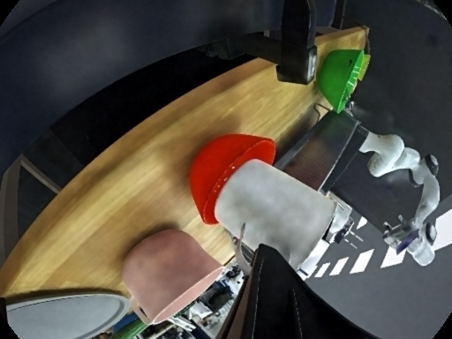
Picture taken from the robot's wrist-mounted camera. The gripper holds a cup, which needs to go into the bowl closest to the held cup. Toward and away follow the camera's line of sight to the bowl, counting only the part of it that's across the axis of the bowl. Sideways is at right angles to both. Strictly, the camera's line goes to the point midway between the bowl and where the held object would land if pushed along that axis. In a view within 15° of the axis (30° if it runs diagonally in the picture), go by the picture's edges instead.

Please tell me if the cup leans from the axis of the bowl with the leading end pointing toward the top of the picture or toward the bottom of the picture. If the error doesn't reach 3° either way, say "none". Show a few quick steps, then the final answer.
Leading end at (238, 190)
50 mm back along its center line: (283, 220)
If it were straight, that would be at (281, 225)
The difference has a component of 5.2 px toward the top of the picture
At about 1.19 px/mm, that's 5.2 / 1.19 = 4.4 mm
Its tail end leans asin(4.4 / 50) = 5° that way, so its leading end points toward the bottom of the picture
Answer: Down

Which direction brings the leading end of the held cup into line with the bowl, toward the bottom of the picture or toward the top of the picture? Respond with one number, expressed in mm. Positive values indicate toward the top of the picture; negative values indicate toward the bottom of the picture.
6.3

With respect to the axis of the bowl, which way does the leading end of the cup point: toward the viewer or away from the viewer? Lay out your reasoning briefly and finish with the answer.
If it were straight, the cup would be seen about 71° from end-on
It's seen about 68° from end-on
Its tail end leans 71 - 68 = 3° toward the viewer, so its leading end points away from the viewer
Answer: Away
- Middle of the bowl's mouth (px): (242, 185)
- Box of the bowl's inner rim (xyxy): [205, 141, 272, 223]
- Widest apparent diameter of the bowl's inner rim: 101 px
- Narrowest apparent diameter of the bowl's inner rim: 34 px
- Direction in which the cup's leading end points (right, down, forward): [-0.74, -0.47, 0.48]
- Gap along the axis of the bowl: 7.5 mm
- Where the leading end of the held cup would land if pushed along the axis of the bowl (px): (232, 185)
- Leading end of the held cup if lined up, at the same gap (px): (247, 189)
